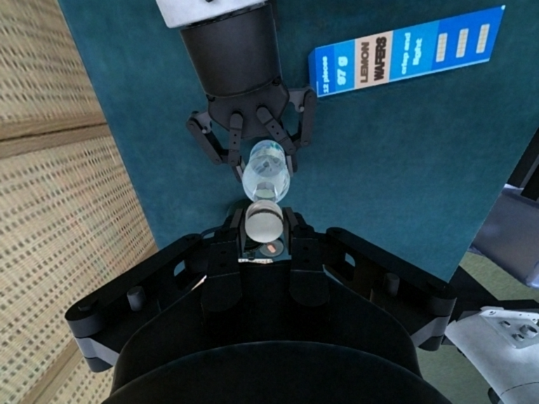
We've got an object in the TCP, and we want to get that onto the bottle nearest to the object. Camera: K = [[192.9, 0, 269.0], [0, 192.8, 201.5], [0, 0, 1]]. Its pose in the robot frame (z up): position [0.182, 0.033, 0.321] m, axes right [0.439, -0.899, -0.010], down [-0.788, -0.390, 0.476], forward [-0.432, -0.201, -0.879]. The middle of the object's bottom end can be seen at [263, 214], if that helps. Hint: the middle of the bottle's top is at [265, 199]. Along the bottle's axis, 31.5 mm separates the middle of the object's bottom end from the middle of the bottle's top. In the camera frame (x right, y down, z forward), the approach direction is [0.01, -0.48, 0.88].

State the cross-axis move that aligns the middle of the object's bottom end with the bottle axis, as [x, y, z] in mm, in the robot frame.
[-1.5, -0.6, 0.0]
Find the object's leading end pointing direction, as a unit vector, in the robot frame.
[-0.01, 0.06, -1.00]
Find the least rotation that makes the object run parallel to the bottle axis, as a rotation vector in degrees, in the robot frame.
[-4, 0, 0]
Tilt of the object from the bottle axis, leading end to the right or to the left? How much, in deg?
left, 3°
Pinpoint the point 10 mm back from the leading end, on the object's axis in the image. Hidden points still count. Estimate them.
[264, 221]
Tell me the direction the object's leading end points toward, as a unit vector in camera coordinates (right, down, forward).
[-0.05, -0.49, 0.87]
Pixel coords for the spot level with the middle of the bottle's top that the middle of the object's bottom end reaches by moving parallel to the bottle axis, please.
[265, 197]
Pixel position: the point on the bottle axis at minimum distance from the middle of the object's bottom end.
[263, 216]
